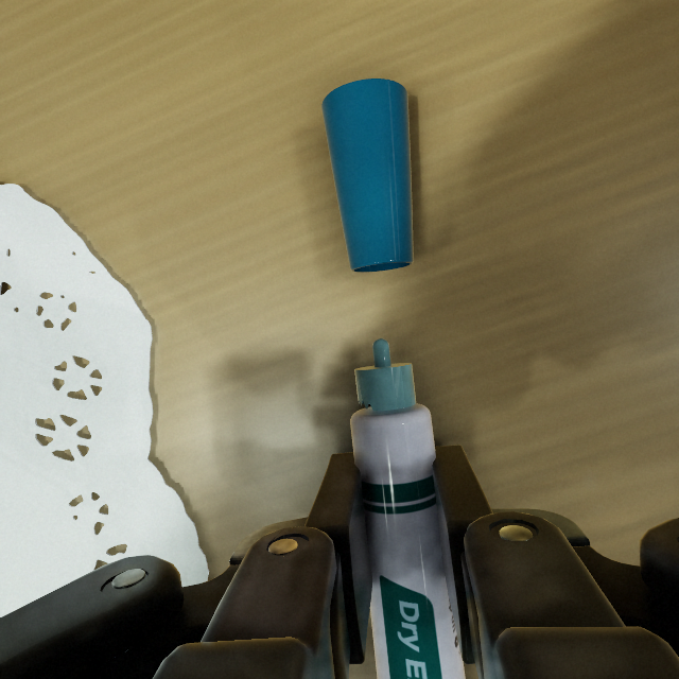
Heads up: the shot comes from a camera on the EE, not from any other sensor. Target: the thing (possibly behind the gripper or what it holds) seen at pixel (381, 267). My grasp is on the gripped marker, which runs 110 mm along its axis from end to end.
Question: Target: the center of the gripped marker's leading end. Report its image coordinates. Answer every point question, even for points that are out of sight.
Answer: [379, 338]
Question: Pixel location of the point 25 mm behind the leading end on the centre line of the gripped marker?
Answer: [394, 460]
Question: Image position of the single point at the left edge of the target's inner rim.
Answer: [353, 270]
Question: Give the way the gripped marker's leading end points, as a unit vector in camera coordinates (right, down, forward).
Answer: [-0.12, -0.99, 0.00]
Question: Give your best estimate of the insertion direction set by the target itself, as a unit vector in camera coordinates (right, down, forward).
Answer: [-0.11, -0.99, -0.02]
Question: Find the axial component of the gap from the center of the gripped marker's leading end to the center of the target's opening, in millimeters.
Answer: 14.5
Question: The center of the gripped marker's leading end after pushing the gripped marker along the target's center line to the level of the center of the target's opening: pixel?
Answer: [372, 267]
